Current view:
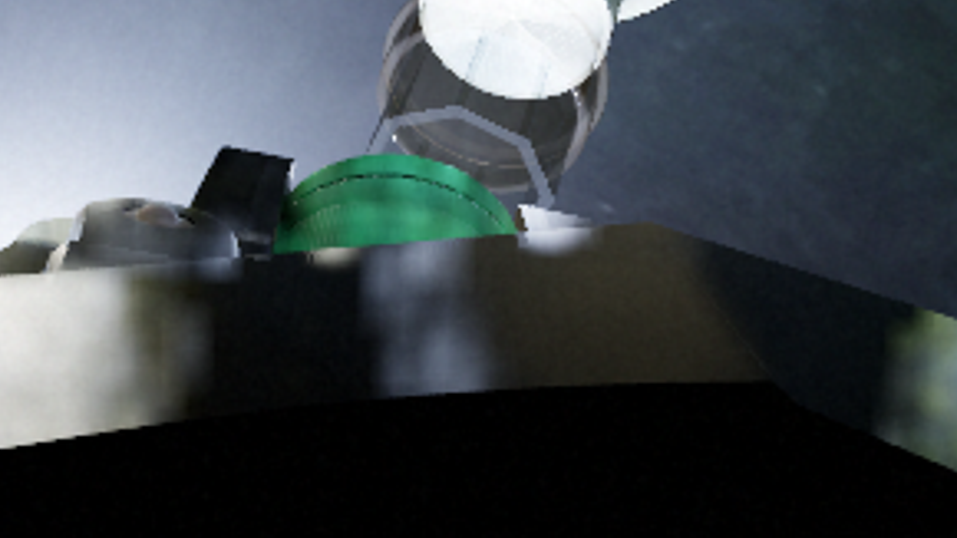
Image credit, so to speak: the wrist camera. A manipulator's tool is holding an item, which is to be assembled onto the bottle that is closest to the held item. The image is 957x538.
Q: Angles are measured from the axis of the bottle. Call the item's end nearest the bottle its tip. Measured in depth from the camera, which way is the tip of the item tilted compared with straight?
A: Away from the camera
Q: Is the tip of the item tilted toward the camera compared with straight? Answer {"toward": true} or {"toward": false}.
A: {"toward": false}
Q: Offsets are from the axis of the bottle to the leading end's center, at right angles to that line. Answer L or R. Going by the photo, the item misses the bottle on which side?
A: L
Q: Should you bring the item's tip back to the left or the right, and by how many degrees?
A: The right, 9°
